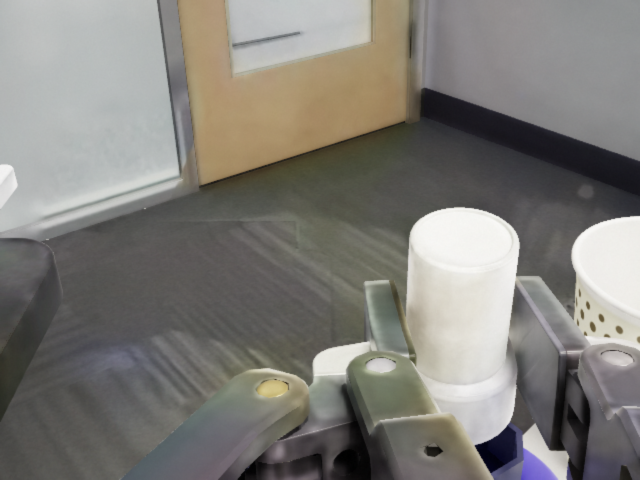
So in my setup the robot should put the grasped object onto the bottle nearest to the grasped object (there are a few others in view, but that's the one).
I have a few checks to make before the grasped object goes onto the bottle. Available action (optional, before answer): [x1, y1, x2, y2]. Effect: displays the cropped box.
[210, 100, 590, 480]
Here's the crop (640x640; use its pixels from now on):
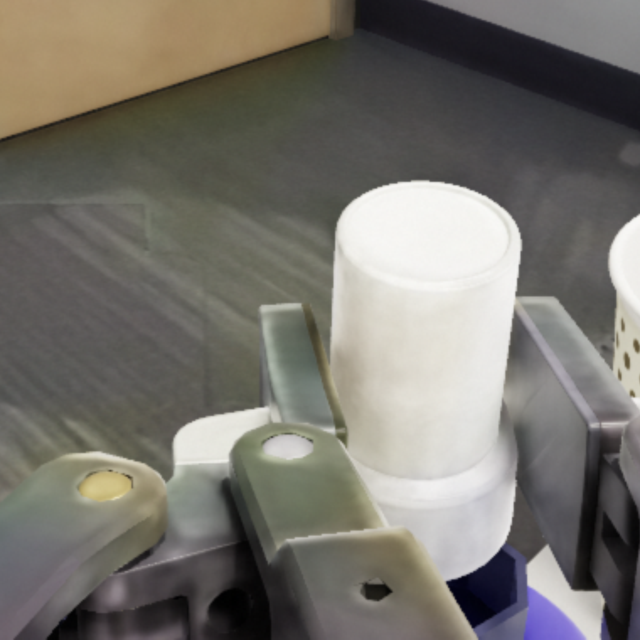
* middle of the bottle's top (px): [444, 571]
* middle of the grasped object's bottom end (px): [404, 502]
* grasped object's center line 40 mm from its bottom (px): [425, 276]
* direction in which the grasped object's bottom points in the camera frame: [0.04, 0.80, 0.59]
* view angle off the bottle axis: 46°
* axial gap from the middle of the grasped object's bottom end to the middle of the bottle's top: 4.3 mm
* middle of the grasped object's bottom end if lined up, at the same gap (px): [446, 547]

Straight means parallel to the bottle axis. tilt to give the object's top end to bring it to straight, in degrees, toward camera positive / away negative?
-7°

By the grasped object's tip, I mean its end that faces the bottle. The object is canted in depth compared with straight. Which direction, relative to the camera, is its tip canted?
Away from the camera

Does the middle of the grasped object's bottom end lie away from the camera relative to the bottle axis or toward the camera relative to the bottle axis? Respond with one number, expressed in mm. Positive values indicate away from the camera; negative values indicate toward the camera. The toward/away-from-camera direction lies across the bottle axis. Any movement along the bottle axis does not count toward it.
+8.0

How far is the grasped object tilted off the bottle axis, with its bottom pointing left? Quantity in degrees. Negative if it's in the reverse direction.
+1
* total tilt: 7°
